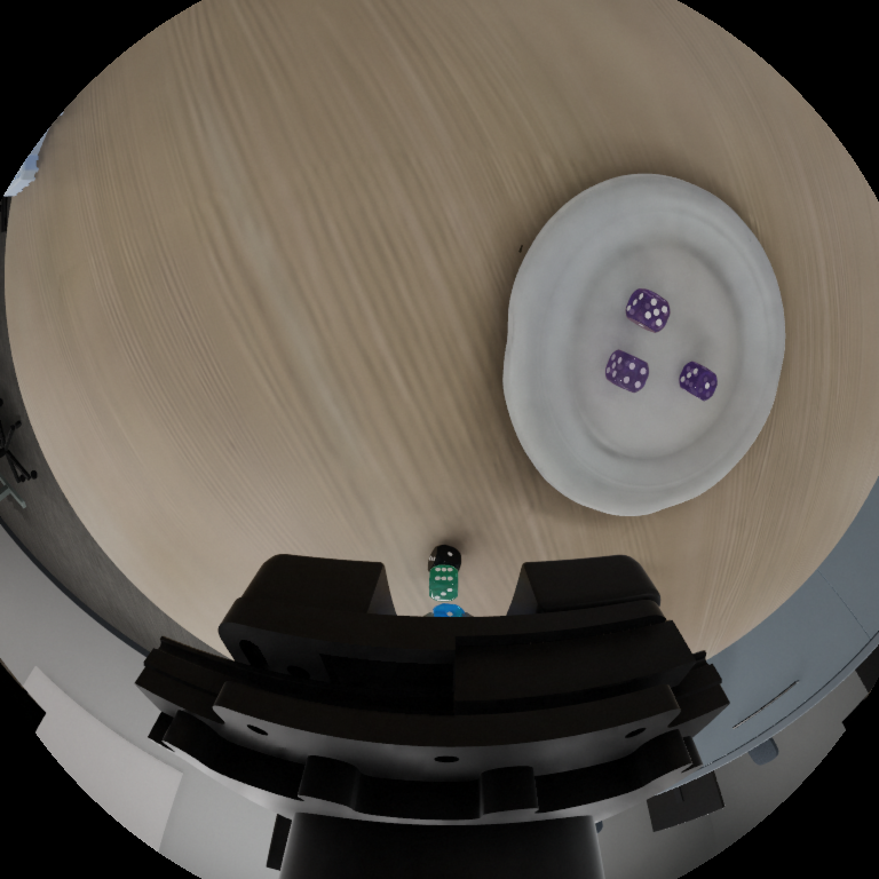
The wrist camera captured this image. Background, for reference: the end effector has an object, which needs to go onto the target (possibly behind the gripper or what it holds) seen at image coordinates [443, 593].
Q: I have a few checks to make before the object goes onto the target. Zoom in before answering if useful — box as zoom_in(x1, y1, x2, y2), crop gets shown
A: zoom_in(370, 520, 490, 640)
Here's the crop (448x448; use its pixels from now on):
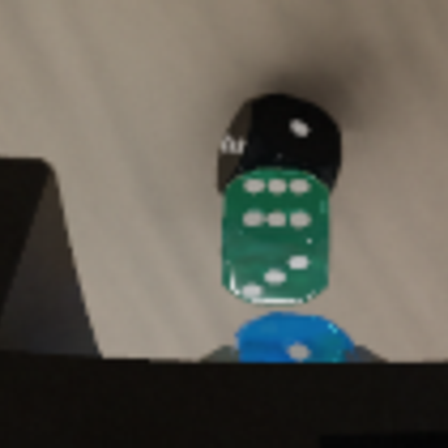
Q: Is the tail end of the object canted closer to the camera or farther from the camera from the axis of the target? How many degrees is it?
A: 4° closer
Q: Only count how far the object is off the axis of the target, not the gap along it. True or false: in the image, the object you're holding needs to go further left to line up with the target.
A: True
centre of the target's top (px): x=275, y=277
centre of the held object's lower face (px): x=289, y=344
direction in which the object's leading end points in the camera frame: [0.02, -0.37, 0.93]
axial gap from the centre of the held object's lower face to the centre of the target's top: 9.1 mm
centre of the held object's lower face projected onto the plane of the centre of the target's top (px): x=289, y=289
